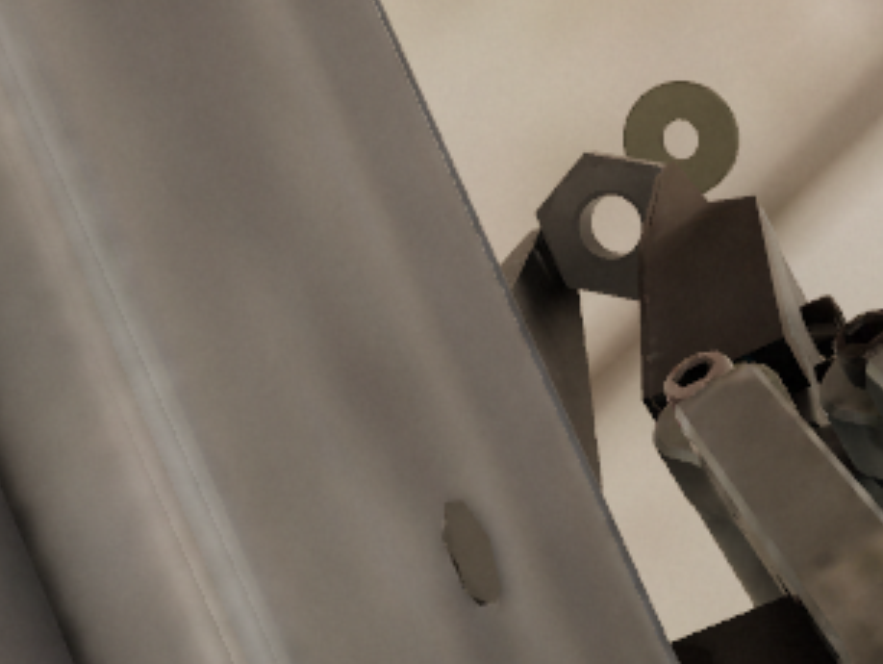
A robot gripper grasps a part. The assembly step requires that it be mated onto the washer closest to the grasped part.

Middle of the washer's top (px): (678, 139)

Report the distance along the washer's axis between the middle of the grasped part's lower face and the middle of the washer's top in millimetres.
Unclear when looking along the axis: roughly 15 to 38 mm. A side view would help.

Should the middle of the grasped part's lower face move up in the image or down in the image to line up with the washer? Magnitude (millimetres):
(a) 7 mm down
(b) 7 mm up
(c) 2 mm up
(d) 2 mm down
b

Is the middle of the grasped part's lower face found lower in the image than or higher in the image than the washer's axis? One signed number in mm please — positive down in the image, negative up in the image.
7
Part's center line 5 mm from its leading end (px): (614, 225)
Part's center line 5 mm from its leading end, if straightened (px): (609, 226)
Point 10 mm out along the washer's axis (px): (659, 144)
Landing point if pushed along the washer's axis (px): (694, 194)

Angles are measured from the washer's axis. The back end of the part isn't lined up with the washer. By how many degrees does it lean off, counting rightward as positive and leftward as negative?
+6°

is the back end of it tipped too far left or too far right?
right
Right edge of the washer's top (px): (736, 140)
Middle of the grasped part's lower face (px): (622, 222)
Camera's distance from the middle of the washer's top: 21.3 cm
